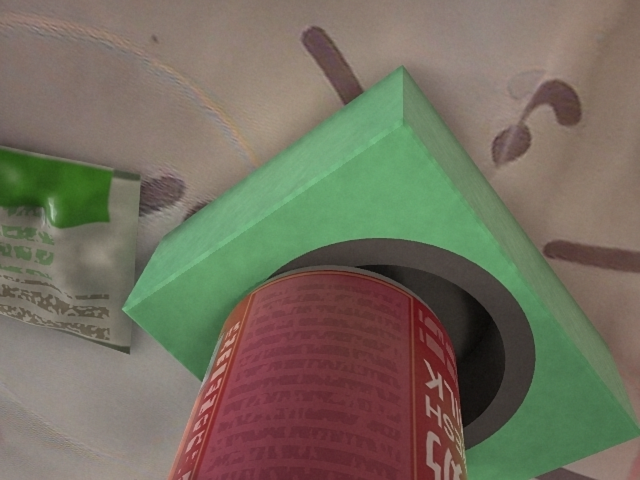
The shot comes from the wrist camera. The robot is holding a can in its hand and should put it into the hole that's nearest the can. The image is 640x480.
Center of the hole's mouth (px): (381, 364)
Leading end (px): (335, 360)
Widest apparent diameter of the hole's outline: 242 px
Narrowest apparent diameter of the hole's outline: 182 px
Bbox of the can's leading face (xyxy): [224, 265, 449, 439]
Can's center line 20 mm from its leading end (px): (329, 413)
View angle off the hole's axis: 42°
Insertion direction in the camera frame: [0.10, -0.52, 0.85]

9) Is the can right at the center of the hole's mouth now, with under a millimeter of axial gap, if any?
Yes
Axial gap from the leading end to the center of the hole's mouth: 0 mm
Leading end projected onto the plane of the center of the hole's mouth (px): (336, 359)
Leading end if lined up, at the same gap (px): (381, 365)

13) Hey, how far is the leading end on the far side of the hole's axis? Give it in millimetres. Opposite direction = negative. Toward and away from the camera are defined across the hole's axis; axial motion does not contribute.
-1
